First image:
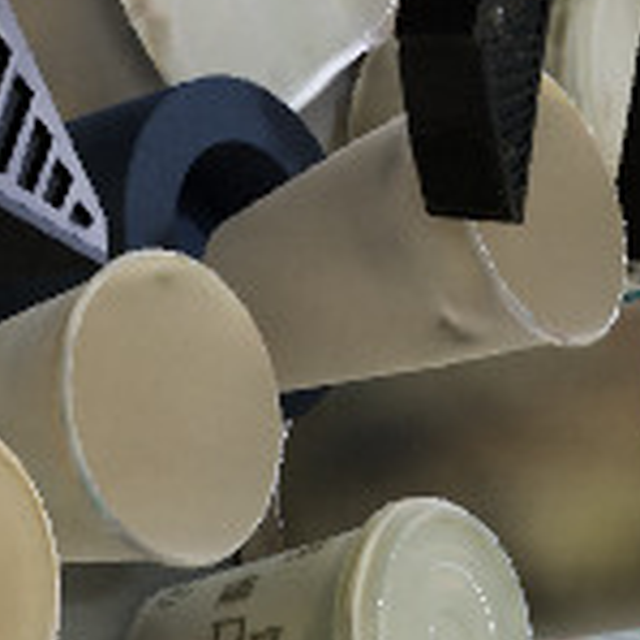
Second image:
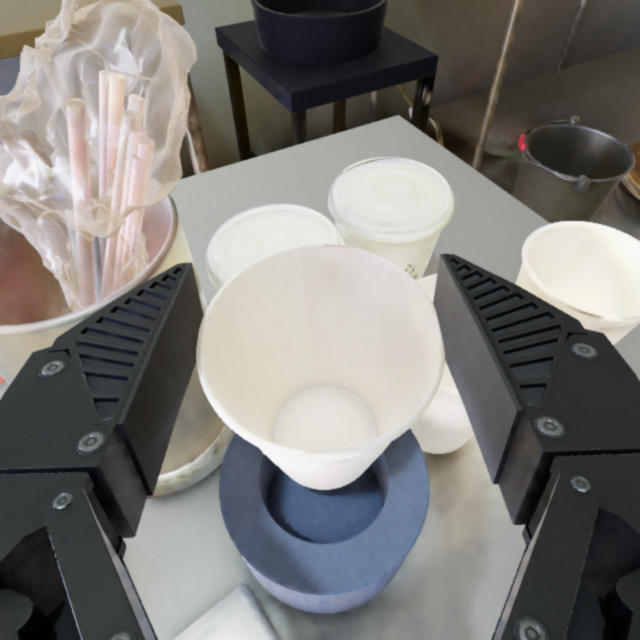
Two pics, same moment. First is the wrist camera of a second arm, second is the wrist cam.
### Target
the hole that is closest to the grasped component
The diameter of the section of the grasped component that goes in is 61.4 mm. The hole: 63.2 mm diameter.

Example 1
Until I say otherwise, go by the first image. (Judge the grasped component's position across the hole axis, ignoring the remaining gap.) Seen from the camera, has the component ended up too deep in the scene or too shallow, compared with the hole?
Too shallow

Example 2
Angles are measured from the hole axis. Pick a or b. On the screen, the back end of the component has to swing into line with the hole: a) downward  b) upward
a

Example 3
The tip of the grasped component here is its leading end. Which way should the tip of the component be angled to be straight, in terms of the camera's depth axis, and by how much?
Away from the camera, 2°

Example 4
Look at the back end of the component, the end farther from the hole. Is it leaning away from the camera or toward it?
Away

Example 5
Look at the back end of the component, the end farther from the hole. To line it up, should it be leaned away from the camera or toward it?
Toward it

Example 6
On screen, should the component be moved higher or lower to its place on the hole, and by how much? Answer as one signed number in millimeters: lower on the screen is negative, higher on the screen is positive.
+16 mm

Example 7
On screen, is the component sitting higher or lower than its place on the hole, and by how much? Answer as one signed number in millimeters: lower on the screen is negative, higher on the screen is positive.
-16 mm
